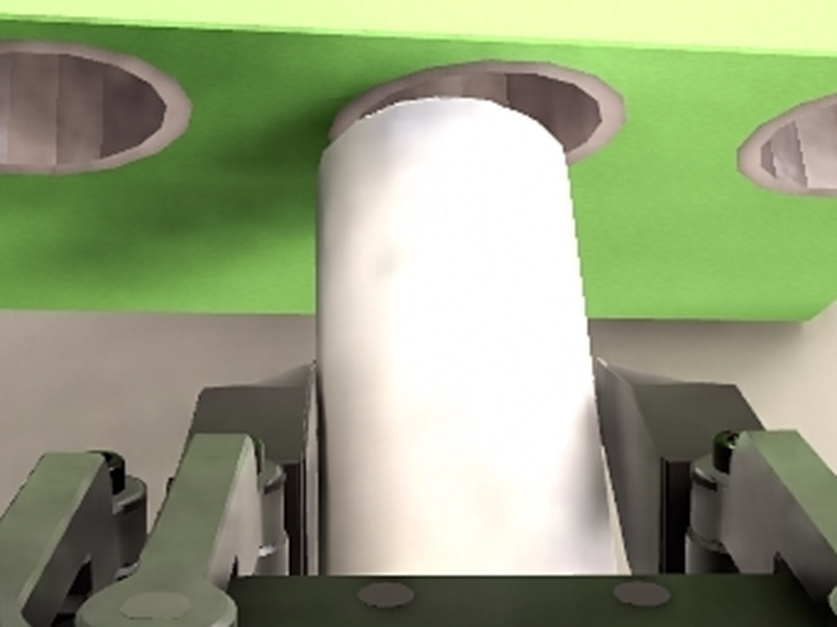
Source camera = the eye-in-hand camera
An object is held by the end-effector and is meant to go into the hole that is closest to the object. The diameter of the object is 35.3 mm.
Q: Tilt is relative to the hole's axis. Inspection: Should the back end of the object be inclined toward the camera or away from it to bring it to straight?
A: The back end should be inclined 11° away from the camera.
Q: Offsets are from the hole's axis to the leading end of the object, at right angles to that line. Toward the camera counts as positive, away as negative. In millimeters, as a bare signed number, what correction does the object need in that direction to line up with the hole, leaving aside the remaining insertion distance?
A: -5.1
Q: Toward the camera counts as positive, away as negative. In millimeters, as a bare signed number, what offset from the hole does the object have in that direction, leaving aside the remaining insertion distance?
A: 5.1
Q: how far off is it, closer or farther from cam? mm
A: closer, 5.1 mm
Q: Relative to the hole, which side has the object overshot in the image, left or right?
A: Left
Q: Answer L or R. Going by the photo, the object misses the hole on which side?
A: L
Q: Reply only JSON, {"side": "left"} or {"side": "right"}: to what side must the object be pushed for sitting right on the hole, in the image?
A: {"side": "right"}
